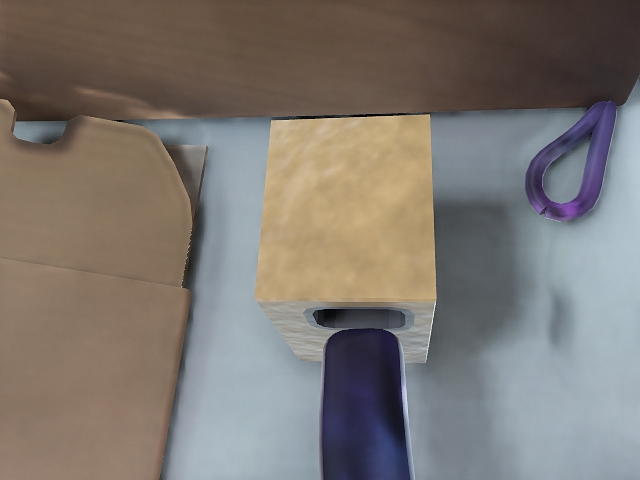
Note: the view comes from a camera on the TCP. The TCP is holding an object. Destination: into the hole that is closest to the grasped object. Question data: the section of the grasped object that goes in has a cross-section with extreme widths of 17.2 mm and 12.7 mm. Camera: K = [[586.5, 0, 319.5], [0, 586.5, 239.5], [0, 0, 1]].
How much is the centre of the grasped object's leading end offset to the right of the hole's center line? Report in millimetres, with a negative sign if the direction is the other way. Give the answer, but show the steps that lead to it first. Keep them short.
Leading end at (361, 334), hole at (359, 319)
Gap along the axis ≈ 2.3 mm
Pushed straight in, it lands at (362, 323)
Its miss has a component of 2.8 px right
Scale that way ≈ 4.75 px/mm
Offset = 2.8 / 4.75 = 0.6 mm
=> 0.6

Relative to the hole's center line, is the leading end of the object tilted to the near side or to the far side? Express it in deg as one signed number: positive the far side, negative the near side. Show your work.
If it were straight, the object would be seen about 75° from end-on
It's seen about 68° from end-on
Its rear end leans 75 - 68 = 7° to the near side, so its leading end points to the far side
=> 7

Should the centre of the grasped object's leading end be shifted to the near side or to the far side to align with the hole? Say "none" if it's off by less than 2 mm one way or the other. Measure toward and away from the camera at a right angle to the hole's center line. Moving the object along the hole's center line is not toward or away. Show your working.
Leading end at (361, 334), hole at (359, 319)
Gap along the axis ≈ 2.3 mm
Pushed straight in, it lands at (362, 323)
Its miss has a component of 4.3 px to the far side
Scale that way ≈ 1.3 px/mm
Offset = 4.3 / 1.3 = 3.3 mm
=> near side

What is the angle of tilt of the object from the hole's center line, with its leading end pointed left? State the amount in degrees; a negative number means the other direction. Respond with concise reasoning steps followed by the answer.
Leading end at (361, 334)
20 mm back along its center line: (366, 430)
If it were straight, that would be at (360, 432)
The difference has a component of 5.7 px right
At about 5.1 px/mm, that's 5.7 / 5.1 = 1.1 mm
Its rear end leans asin(1.1 / 20) = 3° that way, so its leading end points left
=> 3

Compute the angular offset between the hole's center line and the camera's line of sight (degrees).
74

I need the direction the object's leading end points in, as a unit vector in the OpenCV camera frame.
[0.00, -0.86, 0.52]

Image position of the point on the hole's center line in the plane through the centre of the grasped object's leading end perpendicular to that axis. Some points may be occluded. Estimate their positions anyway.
(359, 329)

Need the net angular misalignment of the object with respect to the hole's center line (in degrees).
8
